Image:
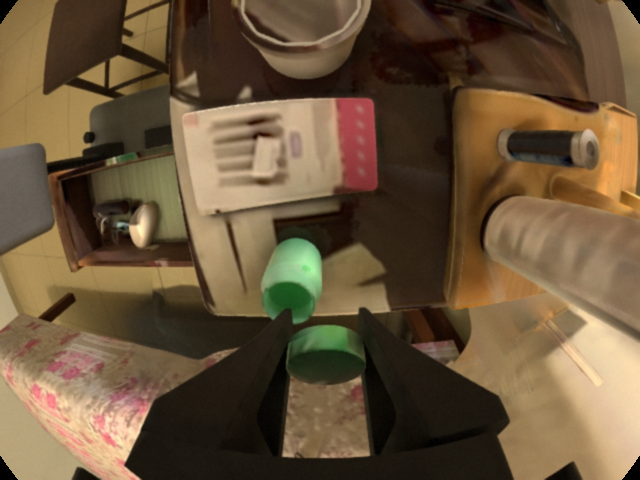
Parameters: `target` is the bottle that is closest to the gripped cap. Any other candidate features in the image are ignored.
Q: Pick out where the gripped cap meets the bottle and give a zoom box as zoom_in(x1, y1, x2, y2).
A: zoom_in(200, 200, 400, 400)
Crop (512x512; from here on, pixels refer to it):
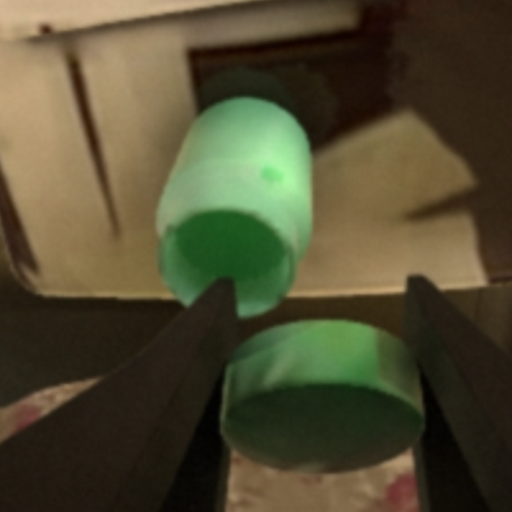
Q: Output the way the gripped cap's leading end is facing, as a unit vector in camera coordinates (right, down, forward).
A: [0.00, -0.57, 0.82]
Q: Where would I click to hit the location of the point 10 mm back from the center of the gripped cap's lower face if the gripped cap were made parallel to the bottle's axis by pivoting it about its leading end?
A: (322, 420)
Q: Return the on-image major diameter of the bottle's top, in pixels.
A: 143
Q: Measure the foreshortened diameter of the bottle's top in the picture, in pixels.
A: 116
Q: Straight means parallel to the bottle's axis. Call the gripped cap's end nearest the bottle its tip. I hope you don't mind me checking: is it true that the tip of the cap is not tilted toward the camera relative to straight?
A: No
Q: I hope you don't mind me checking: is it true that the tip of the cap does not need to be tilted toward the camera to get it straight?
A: Yes
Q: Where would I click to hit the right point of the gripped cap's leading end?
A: (415, 375)
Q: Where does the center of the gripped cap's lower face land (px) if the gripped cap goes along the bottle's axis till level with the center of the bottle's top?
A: (319, 297)
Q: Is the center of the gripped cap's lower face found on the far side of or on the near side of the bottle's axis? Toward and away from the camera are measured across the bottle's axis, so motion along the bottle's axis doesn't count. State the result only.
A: far side
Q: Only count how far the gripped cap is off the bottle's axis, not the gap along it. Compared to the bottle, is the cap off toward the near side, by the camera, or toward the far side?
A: Toward the far side, 5.1 mm.
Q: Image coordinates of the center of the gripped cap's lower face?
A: (321, 374)
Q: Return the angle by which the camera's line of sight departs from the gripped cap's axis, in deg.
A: 57.6
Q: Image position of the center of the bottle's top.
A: (226, 266)
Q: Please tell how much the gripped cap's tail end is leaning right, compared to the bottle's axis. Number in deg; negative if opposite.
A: 1.3
